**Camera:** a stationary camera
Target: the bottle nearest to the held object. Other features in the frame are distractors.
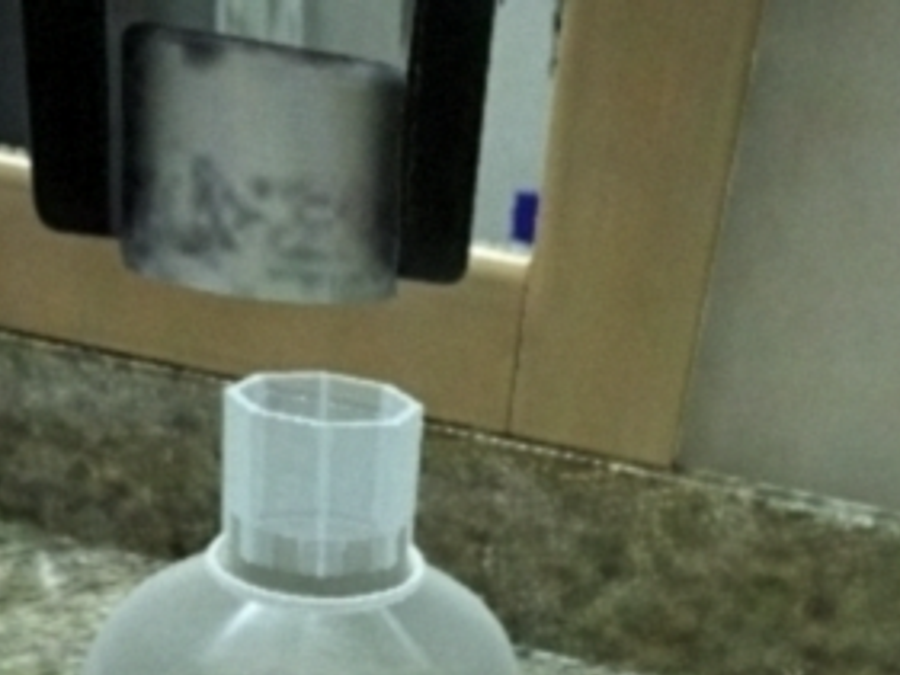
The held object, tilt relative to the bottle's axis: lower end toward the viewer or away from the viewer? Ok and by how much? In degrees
toward, 1 degree

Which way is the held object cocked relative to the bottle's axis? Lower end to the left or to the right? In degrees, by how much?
0 degrees

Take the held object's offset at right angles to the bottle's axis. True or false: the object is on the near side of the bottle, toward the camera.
True
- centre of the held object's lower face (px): [264, 273]
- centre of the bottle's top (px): [326, 396]
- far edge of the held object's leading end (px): [268, 253]
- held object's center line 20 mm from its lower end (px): [270, 68]
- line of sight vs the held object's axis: 80 degrees
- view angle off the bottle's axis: 74 degrees
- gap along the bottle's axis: 0.0150 m
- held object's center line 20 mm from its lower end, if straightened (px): [270, 68]
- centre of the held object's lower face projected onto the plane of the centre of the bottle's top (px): [260, 408]
